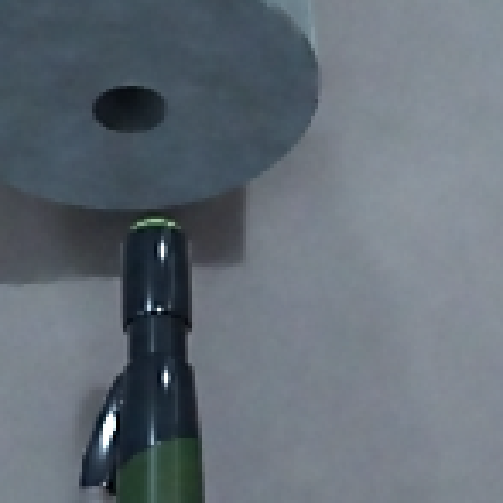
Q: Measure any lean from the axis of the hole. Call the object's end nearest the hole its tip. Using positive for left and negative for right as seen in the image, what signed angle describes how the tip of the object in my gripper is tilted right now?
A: -2°

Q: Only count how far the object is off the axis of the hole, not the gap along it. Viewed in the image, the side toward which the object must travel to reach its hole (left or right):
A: Left

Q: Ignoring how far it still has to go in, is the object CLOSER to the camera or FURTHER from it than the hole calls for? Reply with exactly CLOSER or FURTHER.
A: FURTHER

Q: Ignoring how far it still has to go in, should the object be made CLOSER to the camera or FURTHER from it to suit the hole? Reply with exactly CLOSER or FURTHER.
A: CLOSER

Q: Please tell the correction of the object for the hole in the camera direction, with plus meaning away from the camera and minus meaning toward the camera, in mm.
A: -2.1 mm

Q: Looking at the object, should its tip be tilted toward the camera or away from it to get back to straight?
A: toward

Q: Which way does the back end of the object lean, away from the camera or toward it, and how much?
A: Toward the camera, 4 degrees.
